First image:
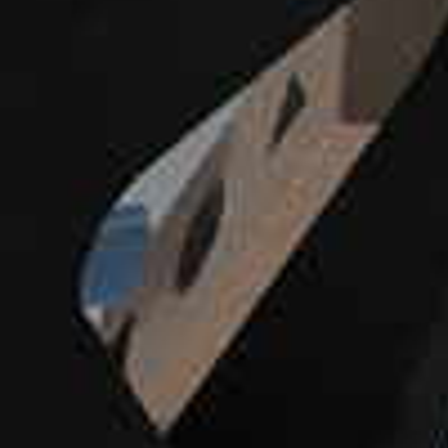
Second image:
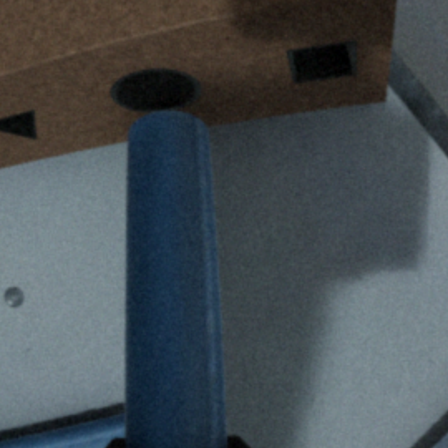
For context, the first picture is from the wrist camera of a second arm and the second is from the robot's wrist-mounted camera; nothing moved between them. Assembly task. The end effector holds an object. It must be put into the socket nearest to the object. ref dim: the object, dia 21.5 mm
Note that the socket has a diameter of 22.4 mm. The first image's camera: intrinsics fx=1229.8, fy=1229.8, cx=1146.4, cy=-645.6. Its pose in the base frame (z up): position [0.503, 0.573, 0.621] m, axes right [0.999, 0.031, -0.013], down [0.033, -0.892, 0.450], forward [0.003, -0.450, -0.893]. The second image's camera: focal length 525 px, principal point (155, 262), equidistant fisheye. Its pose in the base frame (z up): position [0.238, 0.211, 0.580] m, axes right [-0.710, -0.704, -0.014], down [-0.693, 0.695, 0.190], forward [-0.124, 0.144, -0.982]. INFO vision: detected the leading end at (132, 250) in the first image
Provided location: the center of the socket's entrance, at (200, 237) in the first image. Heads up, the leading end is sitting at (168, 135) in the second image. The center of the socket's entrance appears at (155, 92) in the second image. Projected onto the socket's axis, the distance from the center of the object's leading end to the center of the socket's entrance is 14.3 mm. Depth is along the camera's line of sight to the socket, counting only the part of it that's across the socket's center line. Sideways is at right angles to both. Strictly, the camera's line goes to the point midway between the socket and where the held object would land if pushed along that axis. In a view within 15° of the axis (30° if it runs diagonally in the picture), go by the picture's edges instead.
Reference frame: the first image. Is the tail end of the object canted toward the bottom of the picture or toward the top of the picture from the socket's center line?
Down
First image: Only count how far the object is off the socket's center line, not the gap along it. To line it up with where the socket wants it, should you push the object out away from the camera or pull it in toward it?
Pull in
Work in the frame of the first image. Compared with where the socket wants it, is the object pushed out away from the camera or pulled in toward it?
Pushed out
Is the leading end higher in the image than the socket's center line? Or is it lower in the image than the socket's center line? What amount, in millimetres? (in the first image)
2.6 mm lower
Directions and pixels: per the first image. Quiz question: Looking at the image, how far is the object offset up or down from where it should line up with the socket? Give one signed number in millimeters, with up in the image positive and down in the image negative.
-2.6 mm
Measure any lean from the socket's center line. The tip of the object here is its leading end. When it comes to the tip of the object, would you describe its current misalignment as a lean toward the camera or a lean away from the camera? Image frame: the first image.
Away
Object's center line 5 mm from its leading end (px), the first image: (109, 255)
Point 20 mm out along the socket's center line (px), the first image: (113, 239)
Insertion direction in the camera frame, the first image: [0.67, 0.42, 0.61]
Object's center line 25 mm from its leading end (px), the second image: (170, 218)
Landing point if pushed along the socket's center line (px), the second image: (165, 88)
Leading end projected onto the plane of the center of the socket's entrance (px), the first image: (194, 249)
